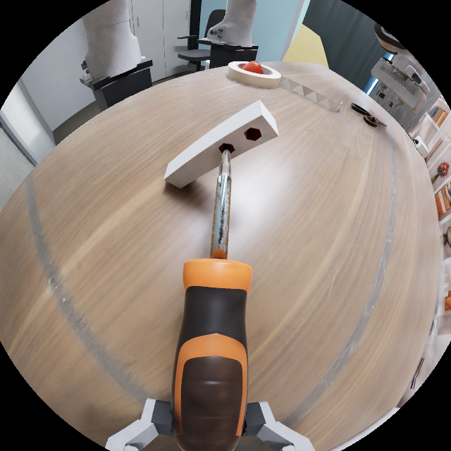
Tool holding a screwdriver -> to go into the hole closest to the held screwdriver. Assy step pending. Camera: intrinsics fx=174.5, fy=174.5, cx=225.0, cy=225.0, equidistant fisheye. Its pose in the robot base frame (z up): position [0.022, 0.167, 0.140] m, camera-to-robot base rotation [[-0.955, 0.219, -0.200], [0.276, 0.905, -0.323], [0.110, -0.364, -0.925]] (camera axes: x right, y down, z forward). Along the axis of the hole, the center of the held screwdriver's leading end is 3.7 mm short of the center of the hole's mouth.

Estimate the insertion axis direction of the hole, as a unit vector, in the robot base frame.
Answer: [-0.33, -0.94, 0.00]
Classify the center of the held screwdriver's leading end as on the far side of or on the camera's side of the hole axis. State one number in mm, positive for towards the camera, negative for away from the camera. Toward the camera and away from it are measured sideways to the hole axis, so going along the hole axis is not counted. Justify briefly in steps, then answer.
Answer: Leading end at x=226, y=150, hole at x=226, y=148
Gap along the axis ≈ 3.7 mm
Pushed straight in, it lands at x=227, y=146
Its miss has a component of 2.2 px towards the camera
Scale that way ≈ 1.05 px/mm
Offset = 2.2 / 1.05 = 2.1 mm
Final answer: 2.1
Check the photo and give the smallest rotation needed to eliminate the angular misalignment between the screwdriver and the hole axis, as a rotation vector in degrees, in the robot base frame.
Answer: [0, 0, 0]
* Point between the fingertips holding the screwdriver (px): x=207, y=407
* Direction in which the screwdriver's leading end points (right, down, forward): [0.06, -0.93, 0.37]
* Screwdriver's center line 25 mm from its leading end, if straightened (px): x=224, y=180
